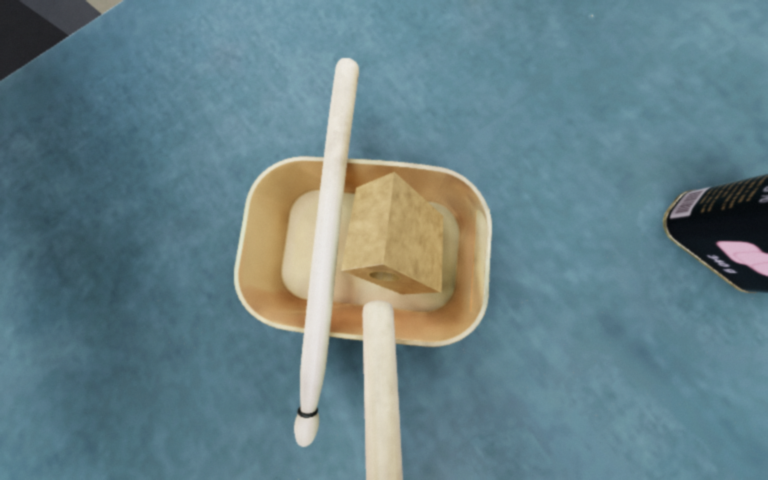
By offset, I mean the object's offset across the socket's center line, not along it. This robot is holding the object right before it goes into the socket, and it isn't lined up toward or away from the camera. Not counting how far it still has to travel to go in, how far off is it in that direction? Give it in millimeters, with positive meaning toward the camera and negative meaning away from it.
+9.6 mm

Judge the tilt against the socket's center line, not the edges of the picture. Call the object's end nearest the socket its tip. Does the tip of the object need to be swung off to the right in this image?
Yes.

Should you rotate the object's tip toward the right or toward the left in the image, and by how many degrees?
Toward the right, 9°

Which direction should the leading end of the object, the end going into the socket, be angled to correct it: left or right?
right

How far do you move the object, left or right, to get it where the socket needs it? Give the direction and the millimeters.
2.0 mm right

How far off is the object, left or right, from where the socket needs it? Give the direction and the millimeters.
2.0 mm left
